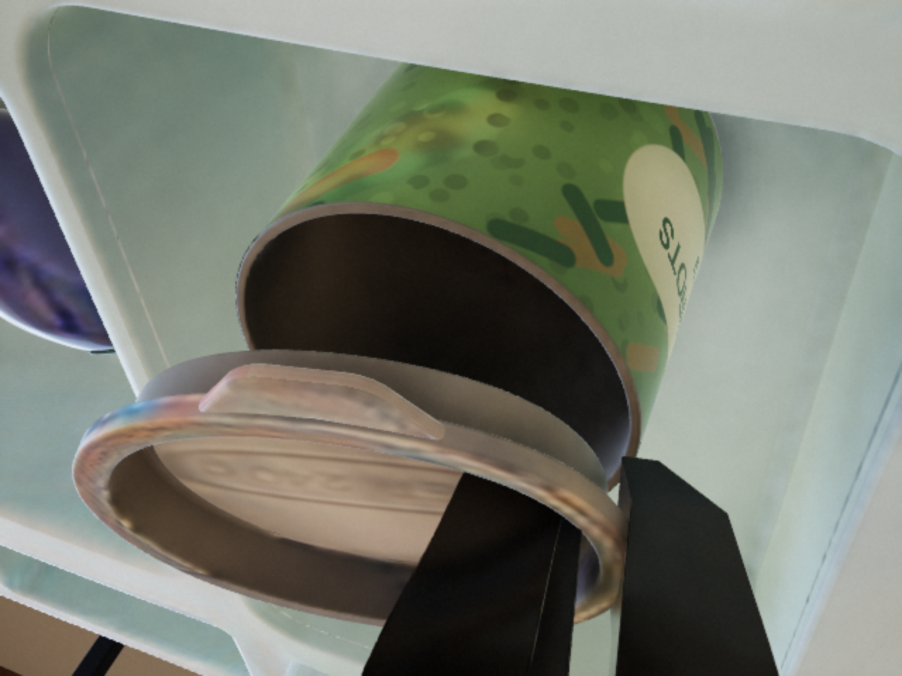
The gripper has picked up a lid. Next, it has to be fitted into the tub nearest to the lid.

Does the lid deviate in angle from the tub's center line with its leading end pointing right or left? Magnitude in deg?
Left, 16°
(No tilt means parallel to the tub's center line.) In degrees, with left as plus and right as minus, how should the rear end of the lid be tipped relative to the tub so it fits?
+16°
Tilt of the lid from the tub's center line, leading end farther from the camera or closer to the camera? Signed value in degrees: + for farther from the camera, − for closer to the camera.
-5
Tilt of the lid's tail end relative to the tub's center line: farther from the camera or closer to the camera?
Farther
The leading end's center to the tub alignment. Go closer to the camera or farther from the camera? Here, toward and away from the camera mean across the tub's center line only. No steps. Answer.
Farther
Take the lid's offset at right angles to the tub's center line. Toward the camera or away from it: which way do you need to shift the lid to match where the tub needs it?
Away
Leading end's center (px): [369, 469]
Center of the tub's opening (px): [426, 381]
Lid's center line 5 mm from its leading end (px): [361, 508]
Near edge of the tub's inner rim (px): [499, 252]
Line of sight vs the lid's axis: 66°
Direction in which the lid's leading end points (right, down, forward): [0.15, -0.83, 0.54]
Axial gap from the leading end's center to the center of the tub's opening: 22.3 mm
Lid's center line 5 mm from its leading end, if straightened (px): [351, 502]
